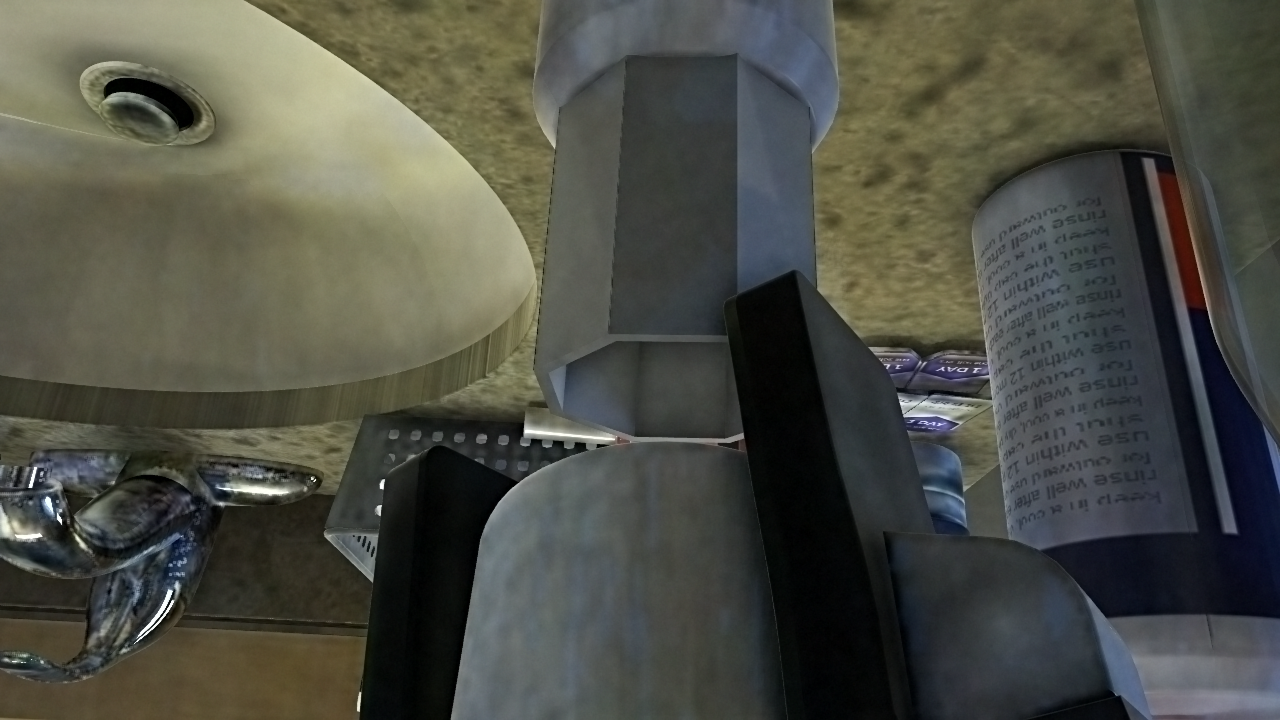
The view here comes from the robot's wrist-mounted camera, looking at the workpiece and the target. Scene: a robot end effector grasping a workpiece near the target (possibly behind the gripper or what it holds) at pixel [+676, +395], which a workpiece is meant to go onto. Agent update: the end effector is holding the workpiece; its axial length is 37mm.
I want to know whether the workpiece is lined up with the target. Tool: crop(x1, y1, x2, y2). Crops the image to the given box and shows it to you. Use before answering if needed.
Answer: crop(330, 30, 1020, 720)
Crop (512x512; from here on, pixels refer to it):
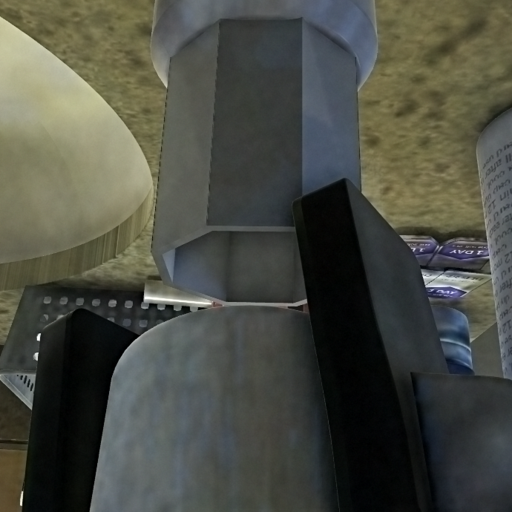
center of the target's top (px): (257, 271)
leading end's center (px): (250, 383)
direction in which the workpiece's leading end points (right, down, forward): [0.05, -0.70, 0.71]
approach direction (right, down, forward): [0.04, -0.91, 0.42]
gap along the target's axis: 15.8 mm
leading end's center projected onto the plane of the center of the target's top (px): (253, 271)
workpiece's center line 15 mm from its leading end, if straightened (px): (246, 506)

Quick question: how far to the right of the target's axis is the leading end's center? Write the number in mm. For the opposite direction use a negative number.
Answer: -0.5

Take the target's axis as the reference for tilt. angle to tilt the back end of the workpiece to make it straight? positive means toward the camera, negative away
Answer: -21°

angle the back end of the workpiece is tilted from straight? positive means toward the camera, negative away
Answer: +21°
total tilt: 21 degrees
